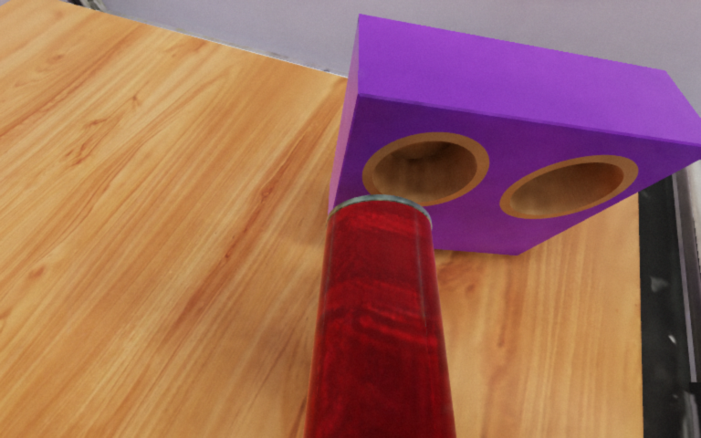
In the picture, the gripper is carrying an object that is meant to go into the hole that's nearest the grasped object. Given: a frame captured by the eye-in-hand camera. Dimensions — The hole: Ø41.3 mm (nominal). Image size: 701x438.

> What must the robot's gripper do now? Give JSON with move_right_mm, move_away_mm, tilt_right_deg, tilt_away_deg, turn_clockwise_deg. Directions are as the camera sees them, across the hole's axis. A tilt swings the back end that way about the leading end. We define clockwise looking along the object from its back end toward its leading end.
{"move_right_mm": 19.0, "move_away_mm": -0.4, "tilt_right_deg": 1, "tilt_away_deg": 6, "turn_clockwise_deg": 0}
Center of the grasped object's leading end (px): x=377, y=226
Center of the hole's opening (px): x=423, y=176
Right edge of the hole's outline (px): x=476, y=171
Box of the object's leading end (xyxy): [326, 193, 431, 250]
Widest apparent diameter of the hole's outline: 106 px
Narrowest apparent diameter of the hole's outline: 59 px
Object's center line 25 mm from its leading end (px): x=378, y=288
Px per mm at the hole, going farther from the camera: 1.4
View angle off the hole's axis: 55°
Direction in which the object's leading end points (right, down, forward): [0.05, -0.83, 0.56]
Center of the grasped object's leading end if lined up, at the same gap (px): x=428, y=222
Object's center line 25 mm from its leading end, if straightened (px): x=379, y=290
